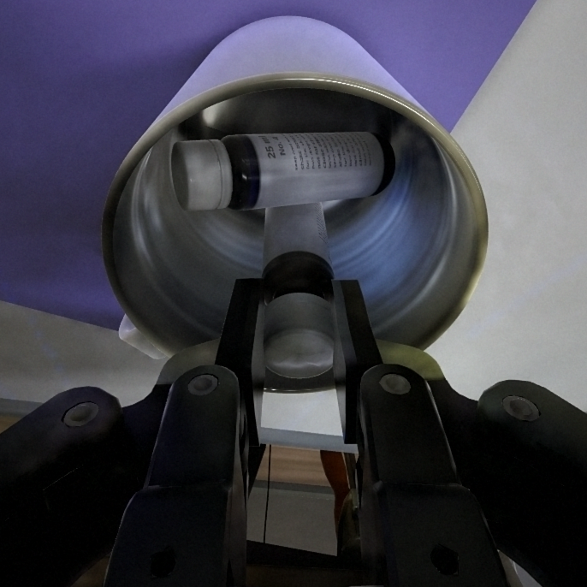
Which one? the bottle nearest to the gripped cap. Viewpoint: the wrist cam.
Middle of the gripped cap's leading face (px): (298, 318)
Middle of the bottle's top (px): (299, 309)
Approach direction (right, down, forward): [-0.02, -0.60, 0.80]
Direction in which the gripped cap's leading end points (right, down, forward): [0.00, -0.65, 0.76]
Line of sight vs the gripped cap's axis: 47 degrees
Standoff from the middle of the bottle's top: 6 mm
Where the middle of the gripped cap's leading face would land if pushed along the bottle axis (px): (298, 306)
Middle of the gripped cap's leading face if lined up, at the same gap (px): (299, 322)

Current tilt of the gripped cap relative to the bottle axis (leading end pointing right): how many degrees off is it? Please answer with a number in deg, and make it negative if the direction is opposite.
1

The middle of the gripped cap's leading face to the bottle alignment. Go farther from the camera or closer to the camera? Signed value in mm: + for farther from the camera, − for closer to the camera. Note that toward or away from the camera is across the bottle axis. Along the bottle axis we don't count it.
2

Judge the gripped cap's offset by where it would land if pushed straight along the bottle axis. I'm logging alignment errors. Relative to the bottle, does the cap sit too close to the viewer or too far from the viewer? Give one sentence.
It sits too close to the viewer.
